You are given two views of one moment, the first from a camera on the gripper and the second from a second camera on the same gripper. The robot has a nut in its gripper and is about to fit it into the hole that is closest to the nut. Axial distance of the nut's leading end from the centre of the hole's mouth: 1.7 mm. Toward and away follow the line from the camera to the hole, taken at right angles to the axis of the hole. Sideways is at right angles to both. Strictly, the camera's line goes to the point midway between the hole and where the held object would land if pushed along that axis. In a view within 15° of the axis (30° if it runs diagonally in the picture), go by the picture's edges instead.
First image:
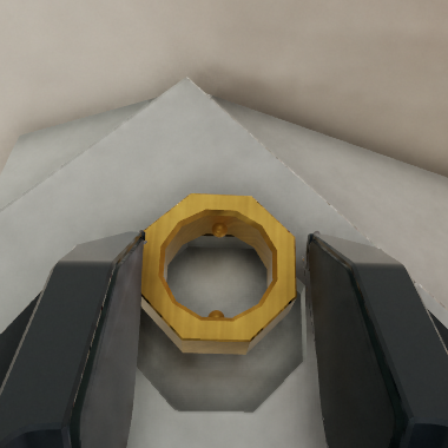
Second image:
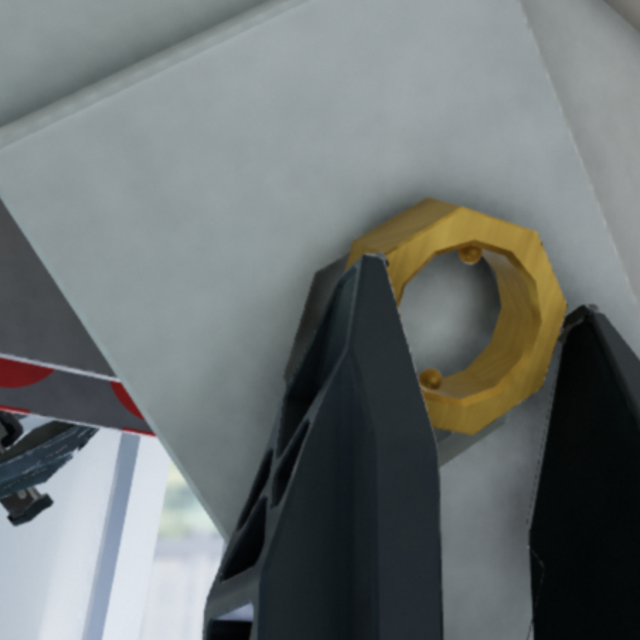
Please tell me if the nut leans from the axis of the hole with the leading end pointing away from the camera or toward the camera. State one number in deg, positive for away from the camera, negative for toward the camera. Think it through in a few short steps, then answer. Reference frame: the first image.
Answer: If it were straight, the nut would be seen about 18° from end-on
It's seen about 19° from end-on
Its tail end leans 19 - 18 = 1° away from the camera, so its leading end points toward the camera
So: -1
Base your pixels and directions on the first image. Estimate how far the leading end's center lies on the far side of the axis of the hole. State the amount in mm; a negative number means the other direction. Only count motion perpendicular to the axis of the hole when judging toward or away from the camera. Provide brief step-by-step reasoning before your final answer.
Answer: The first image: leading end at [217, 281], hole at [217, 317]
The second image: leading end at [433, 308], hole at [415, 353]
Let g be the gap along the axis, d the offset away from the first image's camera, and s the offset to the right in the first image
s ≈ -0.1 mm
In the first image it looks 6.7 mm out along the axis: 0.26 g + 0.97 d = 6.7
In the second image it looks -1.2 mm out along the axis: 0.46 g - 0.29 d + 0.84 s = -1.2
Solving: g = 1.6 mm, d = 6.5 mm
So: 6.5
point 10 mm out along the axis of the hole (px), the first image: [217, 302]
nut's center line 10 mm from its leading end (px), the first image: [218, 262]
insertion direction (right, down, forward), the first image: [-0.05, 0.44, 0.90]
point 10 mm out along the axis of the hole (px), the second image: [447, 372]
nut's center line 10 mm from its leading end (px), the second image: [468, 324]
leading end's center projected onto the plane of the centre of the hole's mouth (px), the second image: [428, 305]
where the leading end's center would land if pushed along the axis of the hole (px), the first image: [217, 284]
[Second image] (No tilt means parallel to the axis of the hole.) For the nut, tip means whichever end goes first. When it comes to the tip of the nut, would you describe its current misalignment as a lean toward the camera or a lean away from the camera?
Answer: Toward
